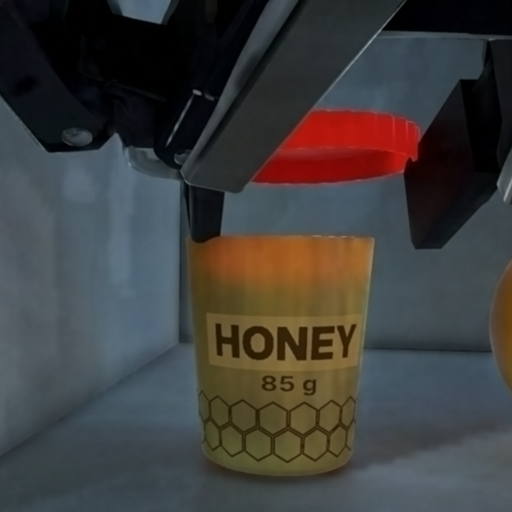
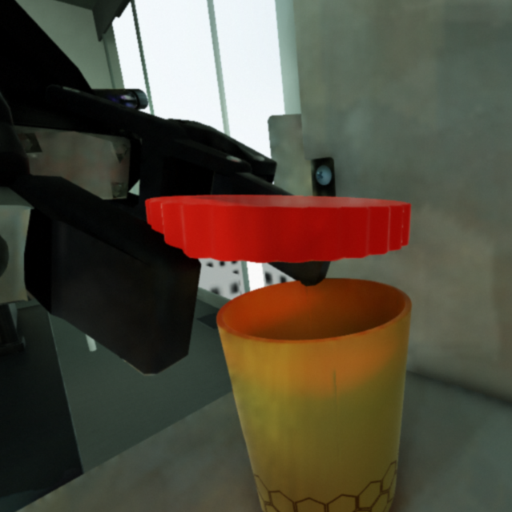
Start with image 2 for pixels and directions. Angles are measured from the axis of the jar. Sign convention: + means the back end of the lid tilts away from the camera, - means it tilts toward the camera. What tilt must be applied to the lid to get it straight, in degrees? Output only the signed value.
+2

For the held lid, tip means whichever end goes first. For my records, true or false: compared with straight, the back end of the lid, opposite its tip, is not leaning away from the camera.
True

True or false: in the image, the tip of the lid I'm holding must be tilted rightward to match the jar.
True

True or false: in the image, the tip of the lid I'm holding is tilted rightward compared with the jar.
False

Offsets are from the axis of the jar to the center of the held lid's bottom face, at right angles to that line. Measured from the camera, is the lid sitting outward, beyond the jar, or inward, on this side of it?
Inward

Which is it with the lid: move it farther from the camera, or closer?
Move it farther from the camera, 5.4 mm.

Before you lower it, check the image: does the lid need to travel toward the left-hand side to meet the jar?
No

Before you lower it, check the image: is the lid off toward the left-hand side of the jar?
Yes
